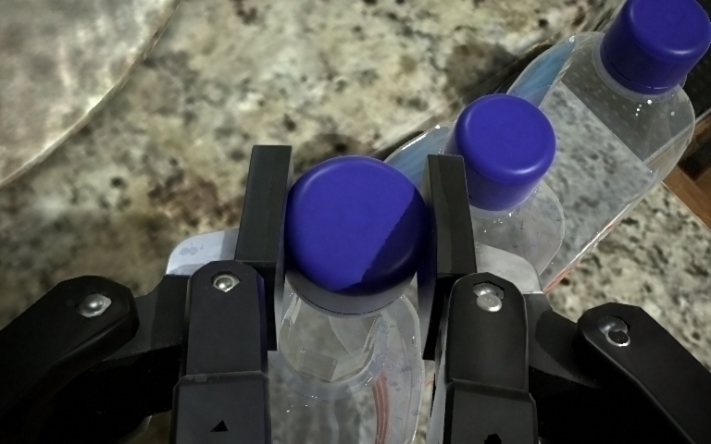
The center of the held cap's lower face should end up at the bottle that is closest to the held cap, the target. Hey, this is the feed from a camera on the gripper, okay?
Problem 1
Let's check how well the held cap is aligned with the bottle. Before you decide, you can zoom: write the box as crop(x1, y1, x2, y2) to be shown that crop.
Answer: crop(190, 130, 460, 400)
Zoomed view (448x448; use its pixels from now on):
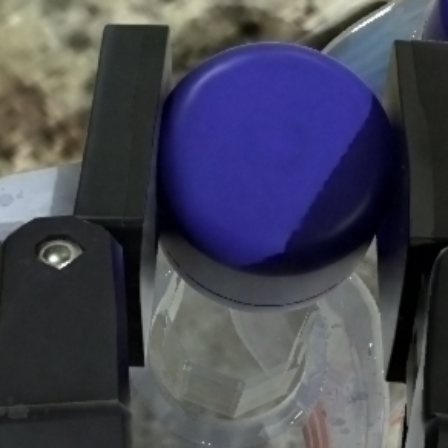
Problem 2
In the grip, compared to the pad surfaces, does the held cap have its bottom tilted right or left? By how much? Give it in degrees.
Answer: 1° left
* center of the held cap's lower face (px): (264, 204)
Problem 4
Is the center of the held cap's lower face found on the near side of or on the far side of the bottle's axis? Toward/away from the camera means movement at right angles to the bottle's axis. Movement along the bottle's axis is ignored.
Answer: far side
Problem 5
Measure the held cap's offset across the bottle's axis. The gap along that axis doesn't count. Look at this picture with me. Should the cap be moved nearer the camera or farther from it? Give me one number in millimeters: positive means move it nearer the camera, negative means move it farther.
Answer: +5.6 mm
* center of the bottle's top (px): (239, 311)
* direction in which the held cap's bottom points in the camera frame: [-0.08, 0.37, 0.93]
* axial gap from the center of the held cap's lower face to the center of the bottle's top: 28.2 mm
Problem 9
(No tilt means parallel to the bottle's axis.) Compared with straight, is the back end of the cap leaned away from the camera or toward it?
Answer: Toward the camera
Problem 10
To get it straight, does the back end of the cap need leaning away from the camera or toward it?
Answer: Away from the camera
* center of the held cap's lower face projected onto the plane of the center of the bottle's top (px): (244, 275)
